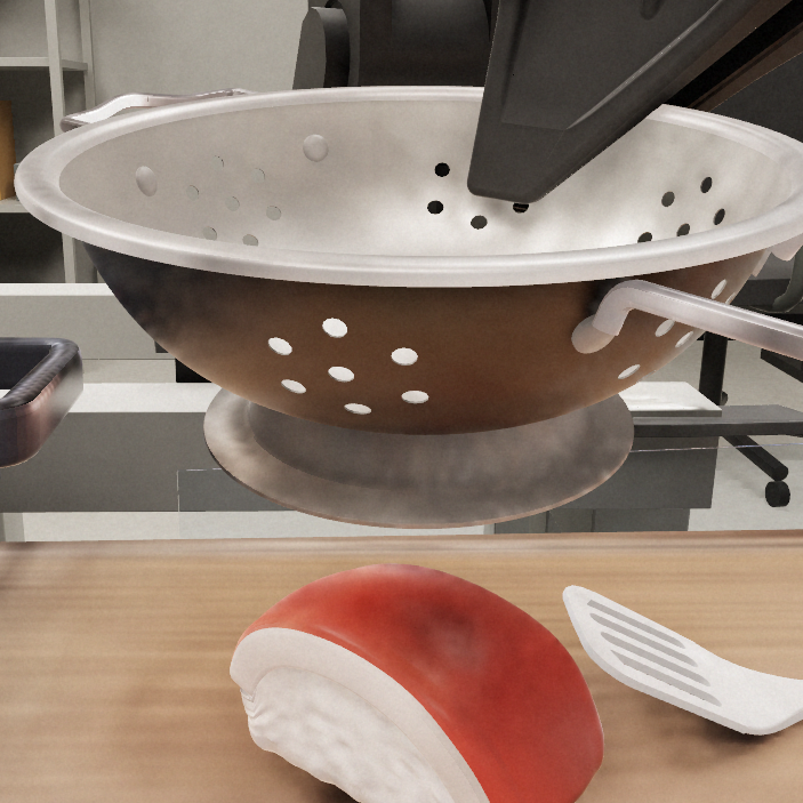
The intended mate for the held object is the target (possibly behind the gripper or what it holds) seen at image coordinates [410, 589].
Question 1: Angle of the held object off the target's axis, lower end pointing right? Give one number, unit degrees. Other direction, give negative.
+0.3

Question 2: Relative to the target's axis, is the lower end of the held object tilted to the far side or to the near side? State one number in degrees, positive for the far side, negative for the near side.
+9.4

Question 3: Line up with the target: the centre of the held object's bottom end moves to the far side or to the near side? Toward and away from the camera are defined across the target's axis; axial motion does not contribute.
Far side

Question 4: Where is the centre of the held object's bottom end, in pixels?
[415, 417]

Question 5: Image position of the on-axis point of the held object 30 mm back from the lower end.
[419, 211]

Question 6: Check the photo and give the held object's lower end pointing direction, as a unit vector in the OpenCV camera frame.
[0.01, 0.90, 0.44]

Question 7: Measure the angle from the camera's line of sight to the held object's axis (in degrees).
63.5 degrees

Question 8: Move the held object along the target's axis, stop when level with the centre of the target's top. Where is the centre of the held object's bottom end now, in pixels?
[411, 596]
